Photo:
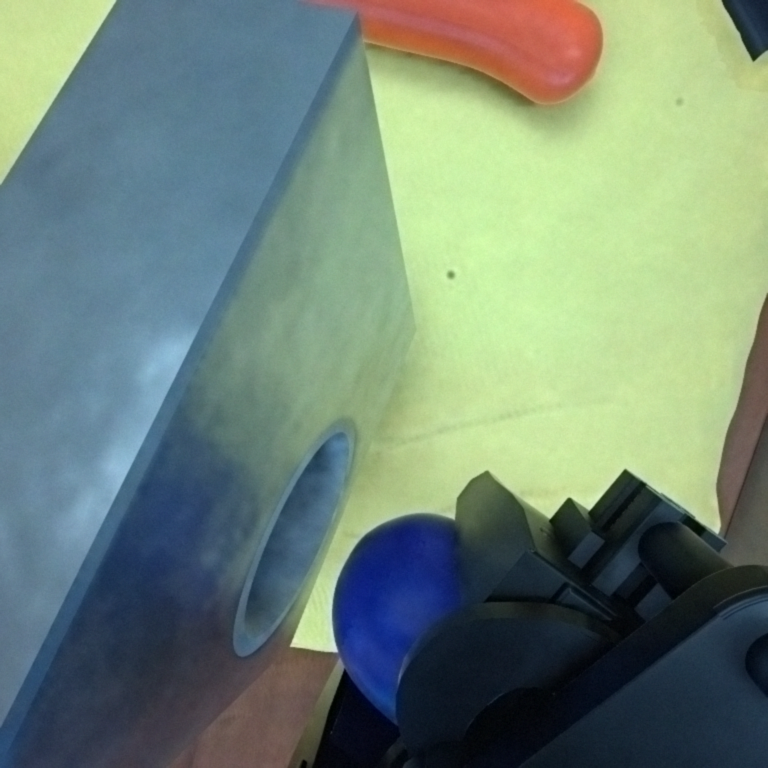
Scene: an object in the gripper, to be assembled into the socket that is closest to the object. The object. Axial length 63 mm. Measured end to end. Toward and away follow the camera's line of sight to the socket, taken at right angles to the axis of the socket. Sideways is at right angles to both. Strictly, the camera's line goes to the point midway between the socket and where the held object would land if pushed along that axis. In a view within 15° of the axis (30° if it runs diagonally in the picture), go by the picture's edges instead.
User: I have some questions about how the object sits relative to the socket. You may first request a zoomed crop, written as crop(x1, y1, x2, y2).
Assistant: crop(240, 390, 580, 730)
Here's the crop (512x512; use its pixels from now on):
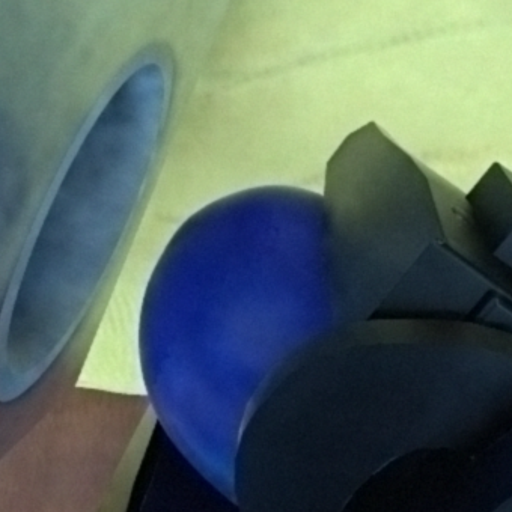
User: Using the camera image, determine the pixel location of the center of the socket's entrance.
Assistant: (98, 210)
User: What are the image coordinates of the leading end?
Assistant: (170, 244)
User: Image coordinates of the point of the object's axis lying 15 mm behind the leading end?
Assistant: (254, 311)
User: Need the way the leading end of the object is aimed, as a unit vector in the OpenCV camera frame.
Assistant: [-0.77, -0.64, -0.04]
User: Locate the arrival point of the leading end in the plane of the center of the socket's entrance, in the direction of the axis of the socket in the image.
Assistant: (111, 216)
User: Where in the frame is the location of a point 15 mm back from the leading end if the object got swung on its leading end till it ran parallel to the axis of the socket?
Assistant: (272, 290)
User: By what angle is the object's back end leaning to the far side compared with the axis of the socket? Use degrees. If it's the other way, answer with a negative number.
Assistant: 20.8
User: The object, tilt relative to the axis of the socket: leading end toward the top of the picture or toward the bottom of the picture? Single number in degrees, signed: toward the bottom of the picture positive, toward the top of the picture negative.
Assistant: -13.1
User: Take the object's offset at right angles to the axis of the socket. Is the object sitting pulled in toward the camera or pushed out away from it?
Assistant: Pushed out away from the camera, 7.9 mm.
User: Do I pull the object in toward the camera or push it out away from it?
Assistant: Pull it in toward the camera, 7.9 mm.
